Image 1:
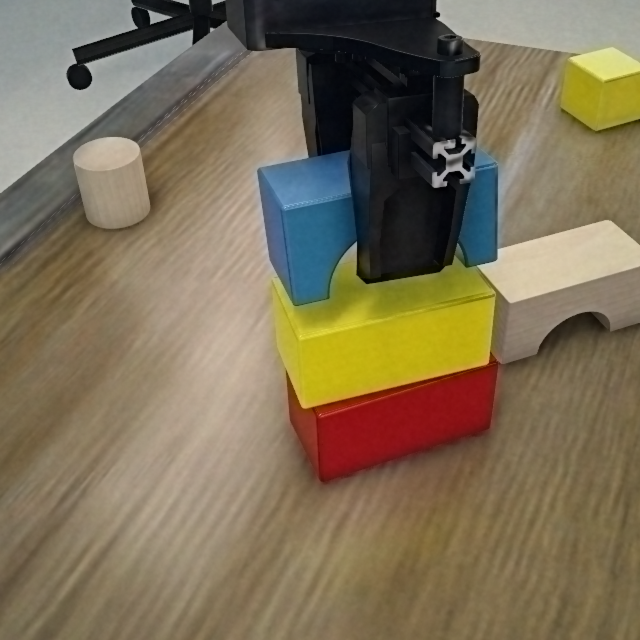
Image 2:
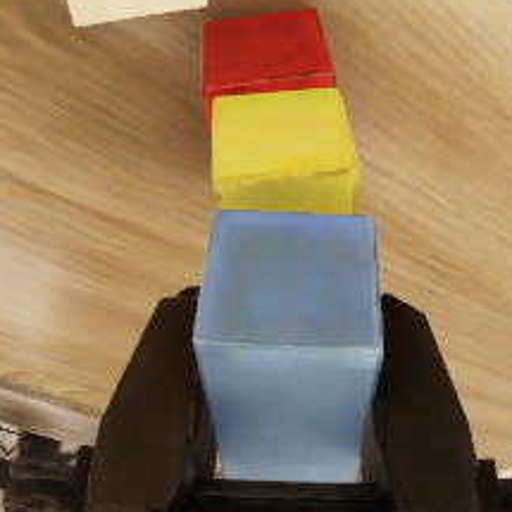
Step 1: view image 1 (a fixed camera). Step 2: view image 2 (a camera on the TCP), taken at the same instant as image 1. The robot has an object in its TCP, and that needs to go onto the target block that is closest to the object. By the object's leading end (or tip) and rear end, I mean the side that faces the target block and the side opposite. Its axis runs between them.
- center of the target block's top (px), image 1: [381, 284]
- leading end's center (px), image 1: [381, 260]
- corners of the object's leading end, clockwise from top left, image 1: [268, 260], [458, 219], [500, 261], [293, 308]
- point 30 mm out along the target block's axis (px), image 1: [383, 198]
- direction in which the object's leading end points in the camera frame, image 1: [0.10, 0.85, 0.52]
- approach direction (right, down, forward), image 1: [0.03, 0.76, 0.64]
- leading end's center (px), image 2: [293, 307]
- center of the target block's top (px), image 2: [288, 275]
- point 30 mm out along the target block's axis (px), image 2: [306, 390]
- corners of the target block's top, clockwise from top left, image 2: [209, 181], [362, 168], [347, 342], [232, 354]
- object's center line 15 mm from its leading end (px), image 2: [291, 366]
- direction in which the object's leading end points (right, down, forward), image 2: [0.00, -0.68, 0.73]
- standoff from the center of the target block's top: 9 mm
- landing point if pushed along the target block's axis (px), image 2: [288, 275]
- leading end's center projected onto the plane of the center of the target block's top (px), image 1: [381, 284]

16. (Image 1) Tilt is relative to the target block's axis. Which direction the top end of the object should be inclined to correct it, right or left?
It should be inclined to the right.

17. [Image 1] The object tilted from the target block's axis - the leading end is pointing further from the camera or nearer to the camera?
nearer

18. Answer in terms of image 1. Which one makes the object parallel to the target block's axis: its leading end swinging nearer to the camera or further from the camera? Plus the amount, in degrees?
8.3° further

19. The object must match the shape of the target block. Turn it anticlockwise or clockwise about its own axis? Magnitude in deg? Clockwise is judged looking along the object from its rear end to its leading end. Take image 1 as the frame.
0.7° anticlockwise
